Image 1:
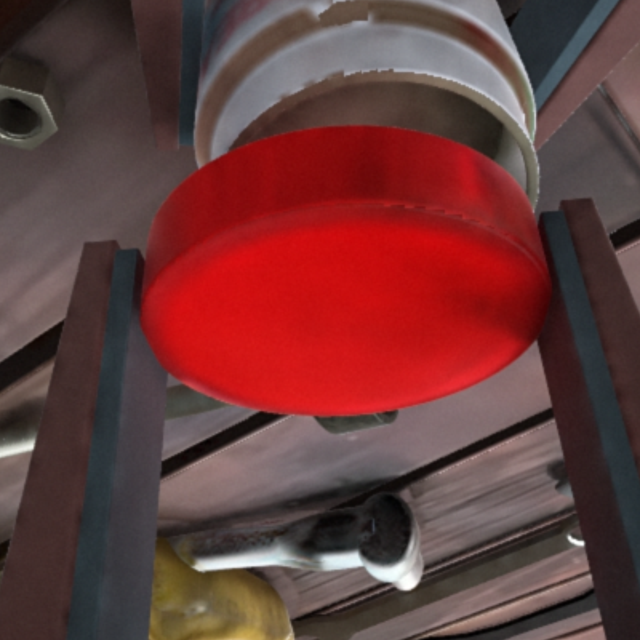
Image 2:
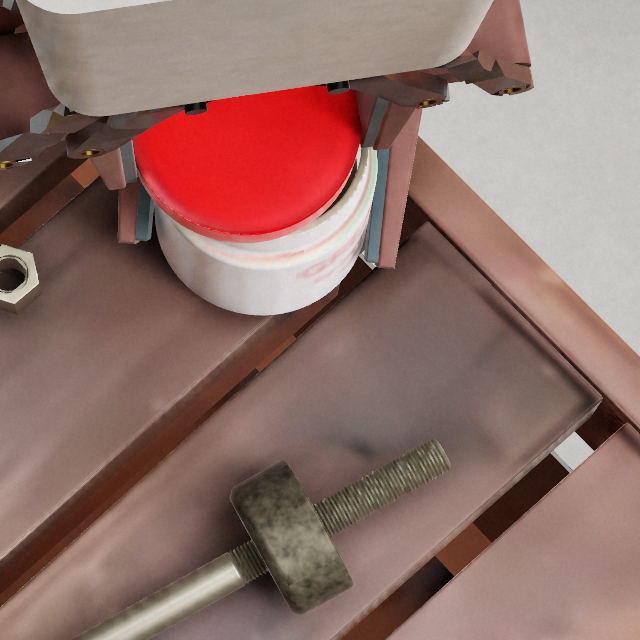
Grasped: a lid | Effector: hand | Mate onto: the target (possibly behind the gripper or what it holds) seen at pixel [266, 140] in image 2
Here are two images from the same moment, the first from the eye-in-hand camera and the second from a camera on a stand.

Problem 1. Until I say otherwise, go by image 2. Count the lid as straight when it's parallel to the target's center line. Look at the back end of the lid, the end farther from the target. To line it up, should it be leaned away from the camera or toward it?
Away
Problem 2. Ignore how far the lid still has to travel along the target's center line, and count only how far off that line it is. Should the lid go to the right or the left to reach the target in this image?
The right
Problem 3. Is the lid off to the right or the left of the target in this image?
The left
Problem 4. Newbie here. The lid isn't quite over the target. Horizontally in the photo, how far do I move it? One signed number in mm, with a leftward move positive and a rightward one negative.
-5.7 mm
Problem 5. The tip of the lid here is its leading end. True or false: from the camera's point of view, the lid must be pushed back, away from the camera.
True
